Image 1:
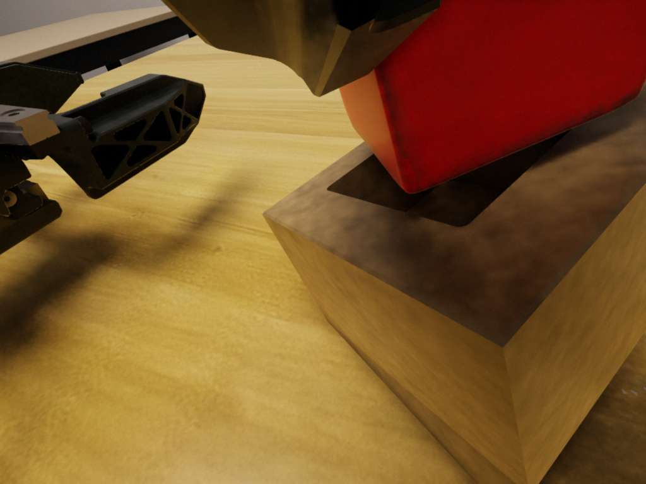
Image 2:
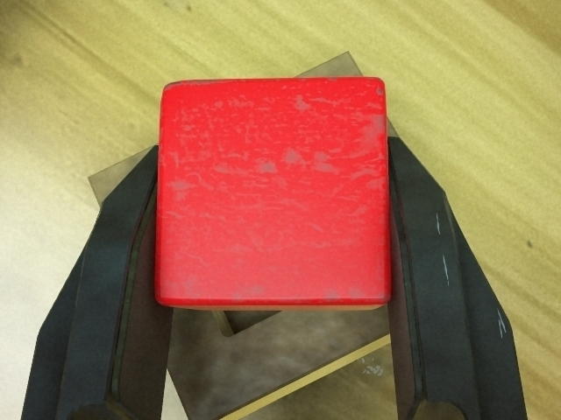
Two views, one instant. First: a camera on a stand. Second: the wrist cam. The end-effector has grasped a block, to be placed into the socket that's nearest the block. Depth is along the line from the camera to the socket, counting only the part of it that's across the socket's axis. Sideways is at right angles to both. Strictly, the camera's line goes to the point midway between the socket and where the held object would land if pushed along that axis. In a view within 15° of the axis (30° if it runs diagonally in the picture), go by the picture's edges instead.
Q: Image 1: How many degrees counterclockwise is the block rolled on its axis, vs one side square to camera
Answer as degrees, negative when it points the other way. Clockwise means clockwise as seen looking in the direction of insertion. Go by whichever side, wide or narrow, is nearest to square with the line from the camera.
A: 26
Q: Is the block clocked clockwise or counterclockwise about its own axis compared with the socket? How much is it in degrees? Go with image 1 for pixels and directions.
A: Clockwise, 26 deg
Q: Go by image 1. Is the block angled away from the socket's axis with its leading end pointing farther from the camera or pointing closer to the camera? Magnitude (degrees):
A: Farther, 5 deg
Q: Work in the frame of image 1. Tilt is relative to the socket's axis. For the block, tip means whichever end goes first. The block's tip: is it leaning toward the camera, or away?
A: away
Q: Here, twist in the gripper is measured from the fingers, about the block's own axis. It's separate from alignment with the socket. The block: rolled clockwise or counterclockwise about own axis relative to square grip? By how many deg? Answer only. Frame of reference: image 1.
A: Clockwise, 1 deg
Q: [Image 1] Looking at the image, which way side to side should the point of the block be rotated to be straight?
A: Right
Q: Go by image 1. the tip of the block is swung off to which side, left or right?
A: left
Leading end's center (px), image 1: (461, 117)
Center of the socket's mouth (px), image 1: (441, 153)
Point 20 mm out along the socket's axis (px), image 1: (420, 61)
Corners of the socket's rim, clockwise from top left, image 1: (324, 189), (429, 113), (596, 106), (463, 228)
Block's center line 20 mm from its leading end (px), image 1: (450, 8)
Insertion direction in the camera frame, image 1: [0.39, 0.76, 0.52]
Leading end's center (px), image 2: (285, 222)
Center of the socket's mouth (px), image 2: (266, 223)
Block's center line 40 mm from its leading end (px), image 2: (271, 187)
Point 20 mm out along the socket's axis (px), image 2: (255, 199)
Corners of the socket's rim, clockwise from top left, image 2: (156, 189), (304, 116), (383, 260), (224, 339)
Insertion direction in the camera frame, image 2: [0.10, 0.27, 0.96]
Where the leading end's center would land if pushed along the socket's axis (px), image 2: (287, 229)
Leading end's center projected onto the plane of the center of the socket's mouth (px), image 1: (466, 145)
